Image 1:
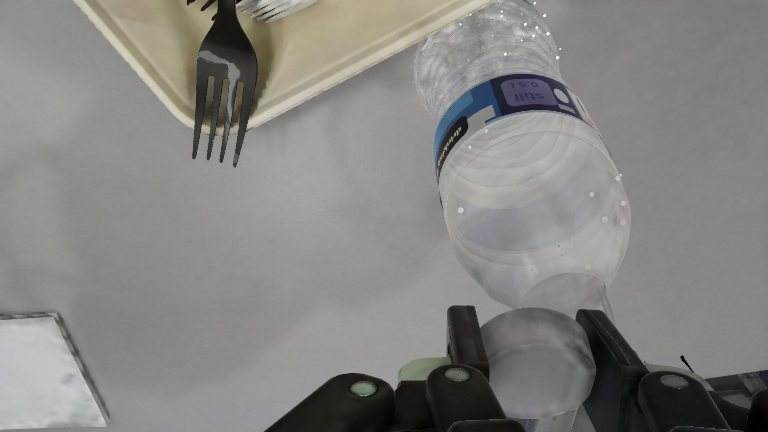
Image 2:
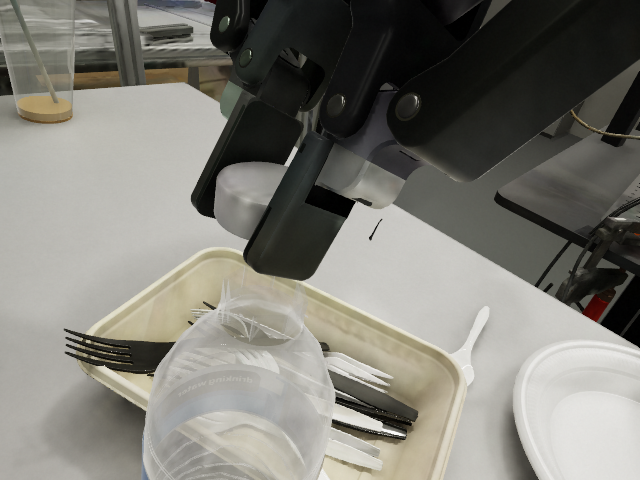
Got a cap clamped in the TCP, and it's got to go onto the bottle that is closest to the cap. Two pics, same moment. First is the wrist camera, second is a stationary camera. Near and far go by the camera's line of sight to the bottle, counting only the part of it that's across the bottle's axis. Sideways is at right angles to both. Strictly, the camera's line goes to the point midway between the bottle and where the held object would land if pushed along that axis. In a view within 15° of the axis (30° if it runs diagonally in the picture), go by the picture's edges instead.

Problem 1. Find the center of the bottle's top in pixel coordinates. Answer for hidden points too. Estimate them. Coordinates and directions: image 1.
(572, 326)
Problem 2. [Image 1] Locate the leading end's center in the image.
(527, 346)
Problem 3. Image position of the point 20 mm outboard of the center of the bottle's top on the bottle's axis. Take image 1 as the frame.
(593, 386)
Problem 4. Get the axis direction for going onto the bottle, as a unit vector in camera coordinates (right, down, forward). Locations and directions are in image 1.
[-0.02, -0.62, 0.79]
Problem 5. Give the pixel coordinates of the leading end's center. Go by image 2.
(265, 218)
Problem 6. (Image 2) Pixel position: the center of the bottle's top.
(266, 290)
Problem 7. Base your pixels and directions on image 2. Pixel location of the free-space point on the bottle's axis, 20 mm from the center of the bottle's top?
(277, 230)
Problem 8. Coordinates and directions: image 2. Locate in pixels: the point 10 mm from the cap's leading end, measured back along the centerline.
(269, 187)
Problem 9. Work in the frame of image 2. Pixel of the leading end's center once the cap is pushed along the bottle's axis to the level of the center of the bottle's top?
(259, 252)
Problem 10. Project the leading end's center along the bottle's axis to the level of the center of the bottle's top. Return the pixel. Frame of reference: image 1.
(518, 310)
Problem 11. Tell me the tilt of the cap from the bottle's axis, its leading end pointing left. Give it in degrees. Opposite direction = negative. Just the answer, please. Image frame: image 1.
-3
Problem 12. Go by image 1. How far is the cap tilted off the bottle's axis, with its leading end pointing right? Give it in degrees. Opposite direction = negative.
3
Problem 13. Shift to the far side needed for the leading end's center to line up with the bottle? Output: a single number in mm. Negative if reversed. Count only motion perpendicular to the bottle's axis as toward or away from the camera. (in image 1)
11.9
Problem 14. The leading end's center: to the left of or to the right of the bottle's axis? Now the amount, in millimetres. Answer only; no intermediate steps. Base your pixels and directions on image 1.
Left, 12.7 mm
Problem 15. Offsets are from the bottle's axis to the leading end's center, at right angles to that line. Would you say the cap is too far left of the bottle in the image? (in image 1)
Yes
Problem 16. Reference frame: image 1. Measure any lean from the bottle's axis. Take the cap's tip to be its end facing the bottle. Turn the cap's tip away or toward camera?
toward
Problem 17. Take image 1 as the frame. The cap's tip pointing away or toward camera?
away
